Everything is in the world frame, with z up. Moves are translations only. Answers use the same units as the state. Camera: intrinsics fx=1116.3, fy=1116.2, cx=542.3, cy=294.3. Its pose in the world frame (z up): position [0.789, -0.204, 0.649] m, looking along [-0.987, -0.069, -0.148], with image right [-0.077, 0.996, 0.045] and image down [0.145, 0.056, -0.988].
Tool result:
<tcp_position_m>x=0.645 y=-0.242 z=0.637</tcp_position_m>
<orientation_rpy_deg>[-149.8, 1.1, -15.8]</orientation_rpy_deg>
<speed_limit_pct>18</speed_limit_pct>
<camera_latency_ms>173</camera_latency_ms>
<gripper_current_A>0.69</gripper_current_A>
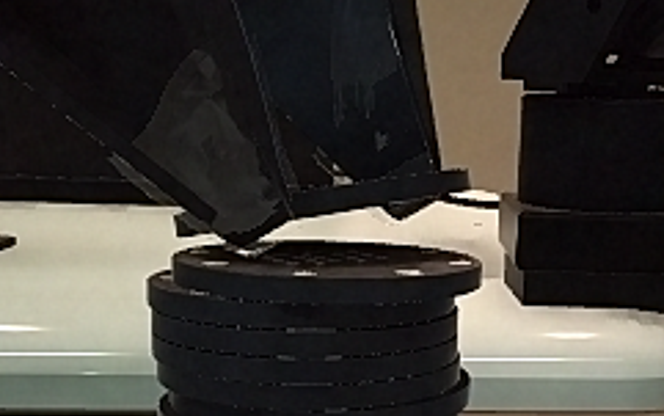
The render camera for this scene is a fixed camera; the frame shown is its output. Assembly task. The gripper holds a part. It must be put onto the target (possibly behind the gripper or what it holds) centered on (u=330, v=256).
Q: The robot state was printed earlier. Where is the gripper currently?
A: x=0.645 y=-0.242 z=0.637
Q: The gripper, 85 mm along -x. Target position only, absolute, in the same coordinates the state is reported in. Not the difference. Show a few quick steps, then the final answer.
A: Now at x=0.645 y=-0.242 z=0.637
Move by x=-0.085 y=0.000 z=0.000
x: 0.645 - 0.085 = 0.560
y: -0.242 + 0.000 = -0.242
z: 0.637 + 0.000 = 0.637
Answer: x=0.560 y=-0.242 z=0.637
